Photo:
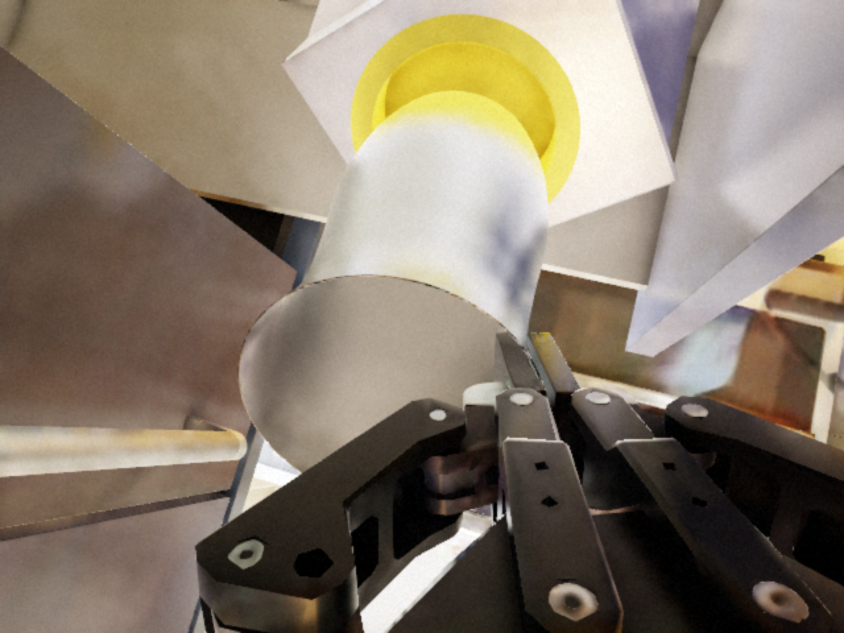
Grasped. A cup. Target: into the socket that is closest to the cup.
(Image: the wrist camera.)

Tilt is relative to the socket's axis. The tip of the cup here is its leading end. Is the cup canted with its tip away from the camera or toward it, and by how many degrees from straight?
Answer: Tip away from the camera, 6°
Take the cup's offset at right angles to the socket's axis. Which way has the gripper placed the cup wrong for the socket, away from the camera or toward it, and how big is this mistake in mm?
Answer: Away from the camera, 15.9 mm.
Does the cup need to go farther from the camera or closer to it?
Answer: Closer to the camera, by 15.9 mm.
